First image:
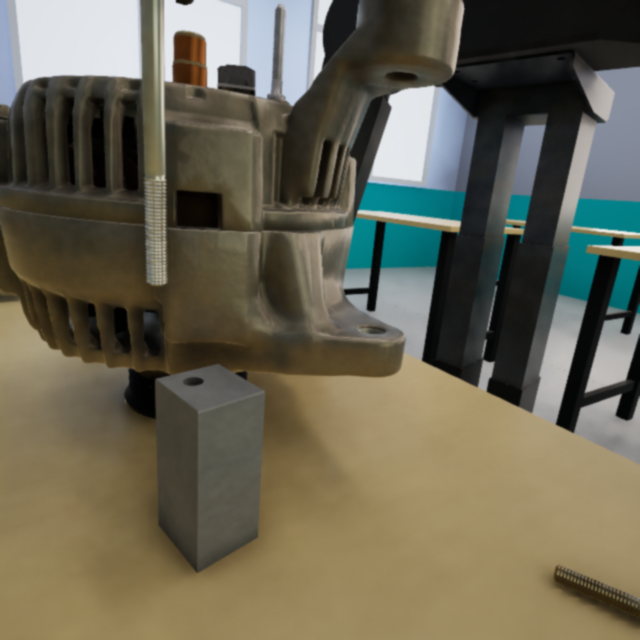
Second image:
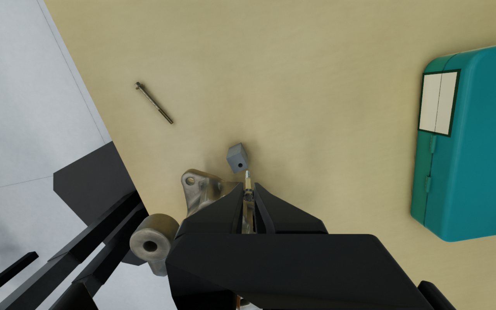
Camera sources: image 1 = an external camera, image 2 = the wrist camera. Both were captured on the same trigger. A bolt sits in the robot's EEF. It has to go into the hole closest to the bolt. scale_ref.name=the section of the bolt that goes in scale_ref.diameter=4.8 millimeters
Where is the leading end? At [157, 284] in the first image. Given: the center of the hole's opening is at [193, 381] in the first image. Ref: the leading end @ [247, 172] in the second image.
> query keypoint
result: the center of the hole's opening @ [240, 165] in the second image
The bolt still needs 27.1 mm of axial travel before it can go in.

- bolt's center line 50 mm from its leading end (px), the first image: [152, 42]
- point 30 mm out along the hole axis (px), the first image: [193, 270]
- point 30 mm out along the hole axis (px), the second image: [239, 175]
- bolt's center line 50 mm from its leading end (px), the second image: [248, 190]
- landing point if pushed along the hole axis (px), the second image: [247, 163]
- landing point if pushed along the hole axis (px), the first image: [159, 387]
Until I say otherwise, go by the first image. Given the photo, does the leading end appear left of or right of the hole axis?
left
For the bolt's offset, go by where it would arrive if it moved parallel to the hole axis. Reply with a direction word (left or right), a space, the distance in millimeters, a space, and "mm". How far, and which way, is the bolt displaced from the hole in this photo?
left 8.4 mm
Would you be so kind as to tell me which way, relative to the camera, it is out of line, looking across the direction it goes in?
Toward the camera
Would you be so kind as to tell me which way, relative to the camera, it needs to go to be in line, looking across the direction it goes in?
Away from the camera
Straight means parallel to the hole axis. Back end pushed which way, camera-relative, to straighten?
Away from the camera.
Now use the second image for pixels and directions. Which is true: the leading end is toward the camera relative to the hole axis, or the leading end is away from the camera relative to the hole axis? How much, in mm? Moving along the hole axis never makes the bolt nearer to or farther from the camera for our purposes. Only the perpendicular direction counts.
toward, 2.7 mm
